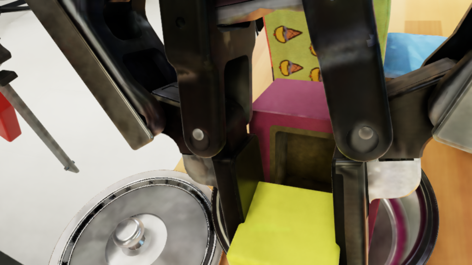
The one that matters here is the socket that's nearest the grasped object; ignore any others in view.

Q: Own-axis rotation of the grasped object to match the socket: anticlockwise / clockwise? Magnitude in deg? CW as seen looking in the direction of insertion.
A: 2° clockwise
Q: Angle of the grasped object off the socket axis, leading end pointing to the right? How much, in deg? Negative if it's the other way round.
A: -5
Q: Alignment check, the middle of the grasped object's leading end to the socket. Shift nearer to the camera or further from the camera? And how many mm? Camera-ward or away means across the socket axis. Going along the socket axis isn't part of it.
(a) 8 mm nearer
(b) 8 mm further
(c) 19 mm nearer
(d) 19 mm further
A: a
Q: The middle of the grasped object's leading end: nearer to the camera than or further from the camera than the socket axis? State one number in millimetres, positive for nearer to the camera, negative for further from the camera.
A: -8
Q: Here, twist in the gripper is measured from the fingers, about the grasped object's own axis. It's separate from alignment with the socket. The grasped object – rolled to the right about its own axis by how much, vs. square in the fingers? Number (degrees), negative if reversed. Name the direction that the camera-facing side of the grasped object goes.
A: 6
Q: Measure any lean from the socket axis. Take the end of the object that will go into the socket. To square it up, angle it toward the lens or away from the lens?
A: Away from the lens
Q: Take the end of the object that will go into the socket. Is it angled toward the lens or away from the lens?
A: Toward the lens
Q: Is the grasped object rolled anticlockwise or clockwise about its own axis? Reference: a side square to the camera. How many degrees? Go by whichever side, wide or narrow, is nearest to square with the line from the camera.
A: 10° anticlockwise
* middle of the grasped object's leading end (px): (300, 213)
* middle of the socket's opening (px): (316, 174)
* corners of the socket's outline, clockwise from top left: (275, 130), (368, 144), (355, 217), (275, 197)
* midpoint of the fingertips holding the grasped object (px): (298, 253)
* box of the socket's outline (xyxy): [275, 130, 368, 217]
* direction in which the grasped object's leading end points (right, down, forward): [0.35, -0.63, 0.70]
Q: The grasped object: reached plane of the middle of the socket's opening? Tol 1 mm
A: no
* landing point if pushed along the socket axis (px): (309, 189)
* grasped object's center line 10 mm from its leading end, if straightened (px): (293, 234)
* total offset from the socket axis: 8 mm
